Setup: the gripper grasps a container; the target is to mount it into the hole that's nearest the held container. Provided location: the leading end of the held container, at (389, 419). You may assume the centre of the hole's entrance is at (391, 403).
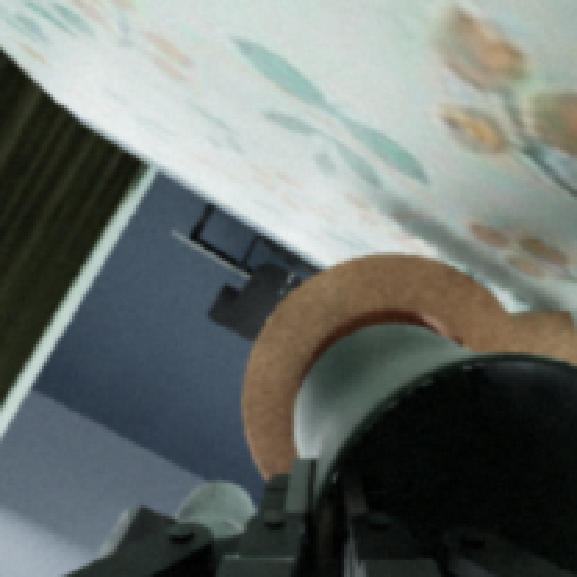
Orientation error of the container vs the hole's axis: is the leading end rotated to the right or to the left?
Left
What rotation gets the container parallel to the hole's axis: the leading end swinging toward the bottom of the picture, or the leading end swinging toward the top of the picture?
Down
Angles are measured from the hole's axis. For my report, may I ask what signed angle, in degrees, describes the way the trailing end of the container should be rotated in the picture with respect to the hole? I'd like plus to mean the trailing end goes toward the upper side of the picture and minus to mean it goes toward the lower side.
+4°
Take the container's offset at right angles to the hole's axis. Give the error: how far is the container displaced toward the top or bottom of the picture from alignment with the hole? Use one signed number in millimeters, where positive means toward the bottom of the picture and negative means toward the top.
+3.9 mm
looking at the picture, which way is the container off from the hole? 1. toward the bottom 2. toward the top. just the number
1
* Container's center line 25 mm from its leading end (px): (407, 438)
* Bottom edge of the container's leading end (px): (386, 508)
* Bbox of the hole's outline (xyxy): [297, 308, 482, 493]
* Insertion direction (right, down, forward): [-0.06, -0.10, 0.99]
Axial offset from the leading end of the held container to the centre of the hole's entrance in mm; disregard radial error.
Hard to tell from this far: roughly 9 to 33 mm. A closer look would settle it.
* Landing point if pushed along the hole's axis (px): (382, 411)
